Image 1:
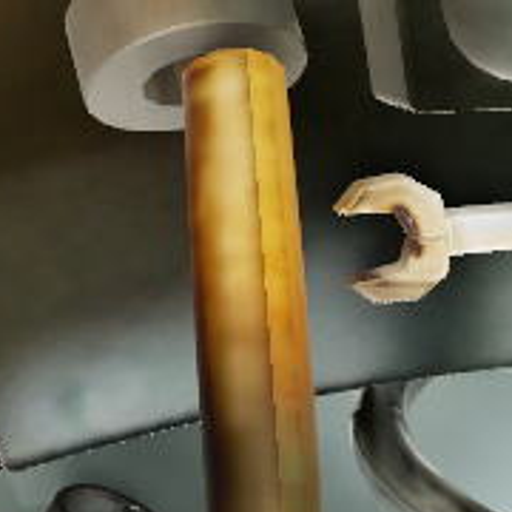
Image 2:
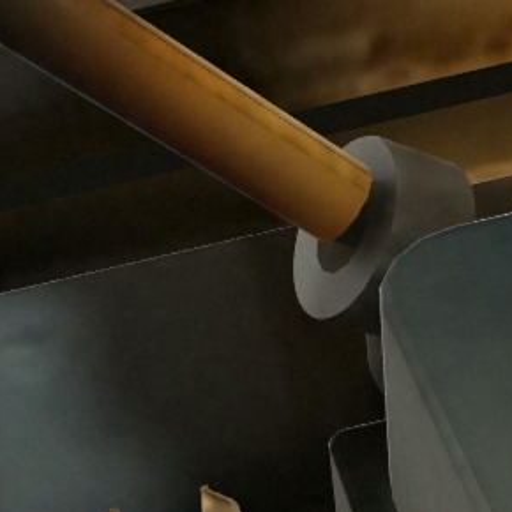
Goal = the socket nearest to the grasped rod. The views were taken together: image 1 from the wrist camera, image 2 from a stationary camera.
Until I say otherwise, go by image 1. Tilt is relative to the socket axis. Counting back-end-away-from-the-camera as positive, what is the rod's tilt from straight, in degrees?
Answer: -10.7 degrees
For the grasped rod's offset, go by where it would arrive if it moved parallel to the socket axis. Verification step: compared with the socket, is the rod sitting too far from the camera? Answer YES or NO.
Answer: NO
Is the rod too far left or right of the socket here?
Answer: right
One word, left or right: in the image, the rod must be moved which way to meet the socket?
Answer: left
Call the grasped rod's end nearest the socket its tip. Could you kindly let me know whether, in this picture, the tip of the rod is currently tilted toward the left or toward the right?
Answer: The tip is tilted toward the right.
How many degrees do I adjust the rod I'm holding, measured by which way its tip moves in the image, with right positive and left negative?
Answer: -8.6°
